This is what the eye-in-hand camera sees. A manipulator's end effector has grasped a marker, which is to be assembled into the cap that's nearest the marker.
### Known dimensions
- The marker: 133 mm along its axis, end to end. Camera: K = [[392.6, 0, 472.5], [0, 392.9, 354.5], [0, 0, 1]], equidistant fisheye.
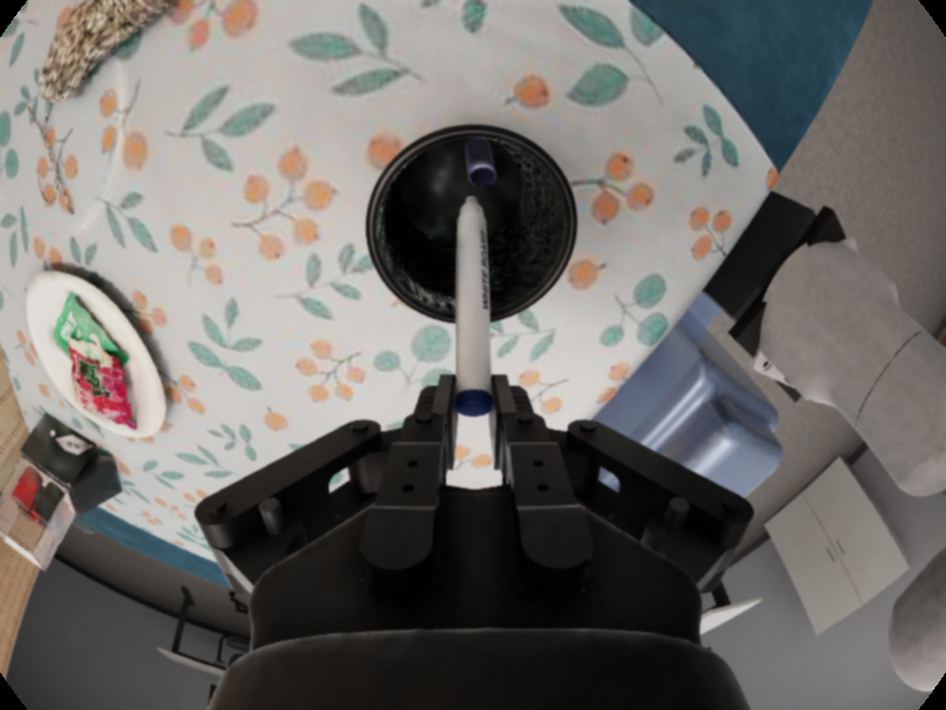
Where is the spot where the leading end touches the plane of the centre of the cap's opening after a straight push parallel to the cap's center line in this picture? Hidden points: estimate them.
[470, 189]
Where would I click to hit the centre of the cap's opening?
[482, 177]
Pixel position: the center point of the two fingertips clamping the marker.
[473, 403]
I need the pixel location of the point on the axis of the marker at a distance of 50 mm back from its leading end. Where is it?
[471, 253]
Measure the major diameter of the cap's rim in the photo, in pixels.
24 px
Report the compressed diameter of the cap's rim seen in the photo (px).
17 px
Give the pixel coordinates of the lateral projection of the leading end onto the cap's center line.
[483, 181]
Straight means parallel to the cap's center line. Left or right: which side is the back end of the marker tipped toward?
Left
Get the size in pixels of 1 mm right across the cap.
1.8
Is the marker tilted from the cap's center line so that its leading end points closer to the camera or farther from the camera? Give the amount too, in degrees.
farther, 9.3°
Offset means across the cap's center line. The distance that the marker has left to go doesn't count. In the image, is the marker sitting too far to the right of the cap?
No
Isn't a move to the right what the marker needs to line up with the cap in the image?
Yes
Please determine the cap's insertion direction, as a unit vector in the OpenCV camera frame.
[-0.09, -0.92, 0.38]
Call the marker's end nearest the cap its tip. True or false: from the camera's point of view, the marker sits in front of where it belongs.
False
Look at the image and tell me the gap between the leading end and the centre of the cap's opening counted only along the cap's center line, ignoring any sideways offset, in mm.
4 mm
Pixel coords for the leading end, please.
[471, 194]
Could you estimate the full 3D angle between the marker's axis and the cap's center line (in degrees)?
10.0°
